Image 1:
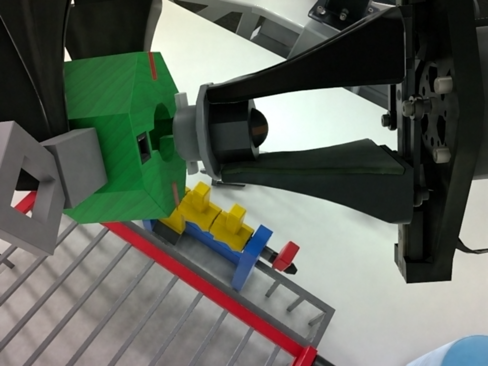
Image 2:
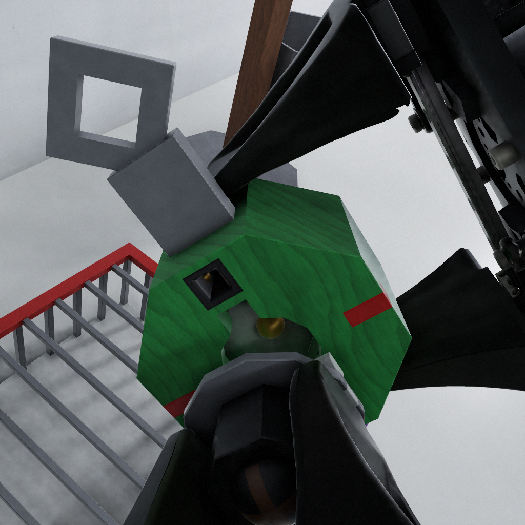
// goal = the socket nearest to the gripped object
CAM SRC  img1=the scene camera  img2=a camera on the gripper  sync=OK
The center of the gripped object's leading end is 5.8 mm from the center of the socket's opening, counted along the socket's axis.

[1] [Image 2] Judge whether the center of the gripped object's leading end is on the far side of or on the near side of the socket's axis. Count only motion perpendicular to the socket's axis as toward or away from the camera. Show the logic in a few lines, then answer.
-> Image 2: leading end at (274, 389), socket at (271, 358)
Image 1: leading end at (181, 134), socket at (164, 133)
Let g be the gap along the axis, d the offset away from image 2's camera, and s the offset to the right in image 2
s ≈ 0.5 mm
In image 2 it looks 7.7 mm out along the axis: 0.61 g + 0.79 d = 7.7
In image 1 it looks 7.1 mm out along the axis: 0.95 g + 0.29 d + 0.11 s = 7.1
Solving: g = 5.8 mm, d = 5.3 mm
Answer: Far side

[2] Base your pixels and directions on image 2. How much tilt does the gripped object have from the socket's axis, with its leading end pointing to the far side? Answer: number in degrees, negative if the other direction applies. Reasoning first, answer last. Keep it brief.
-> If it were straight, the gripped object would be seen about 41° from end-on
It's seen about 38° from end-on
Its back end leans 41 - 38 = 3° to the near side, so its leading end points to the far side
Answer: 3

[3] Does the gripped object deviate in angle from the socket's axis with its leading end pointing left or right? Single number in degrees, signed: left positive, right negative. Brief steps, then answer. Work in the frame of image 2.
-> Leading end at (274, 389)
30 mm back along its center line: (273, 483)
If it were straight, that would be at (278, 489)
The difference has a component of 4.6 px left
At about 4.98 px/mm, that's 4.6 / 4.98 = 0.9 mm
Its back end leans asin(0.9 / 30) = 2° that way, so its leading end points right
Answer: -2

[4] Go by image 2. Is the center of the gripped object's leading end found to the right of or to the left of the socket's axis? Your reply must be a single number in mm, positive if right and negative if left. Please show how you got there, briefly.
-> Leading end at (274, 389), socket at (271, 358)
Gap along the axis ≈ 5.8 mm
Pushed straight in, it lands at (274, 374)
Its miss has a component of 1.8 px right
Scale that way ≈ 3.89 px/mm
Offset = 1.8 / 3.89 = 0.5 mm
Answer: 0.5
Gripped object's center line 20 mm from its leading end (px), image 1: (226, 130)
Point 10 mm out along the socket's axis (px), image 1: (187, 130)
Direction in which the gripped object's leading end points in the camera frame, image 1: [-0.98, 0.06, 0.19]
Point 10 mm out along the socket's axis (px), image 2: (272, 384)
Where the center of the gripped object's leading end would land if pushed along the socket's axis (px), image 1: (168, 135)

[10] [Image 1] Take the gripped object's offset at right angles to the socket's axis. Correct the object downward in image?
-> No

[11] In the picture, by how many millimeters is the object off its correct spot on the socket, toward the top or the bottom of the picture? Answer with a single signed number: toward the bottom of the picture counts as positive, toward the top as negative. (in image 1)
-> +1.4 mm

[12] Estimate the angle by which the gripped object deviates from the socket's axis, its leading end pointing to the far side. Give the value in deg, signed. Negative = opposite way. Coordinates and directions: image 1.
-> 4

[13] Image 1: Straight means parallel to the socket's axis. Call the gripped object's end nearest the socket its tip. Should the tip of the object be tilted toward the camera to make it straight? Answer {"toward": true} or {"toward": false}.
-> {"toward": true}
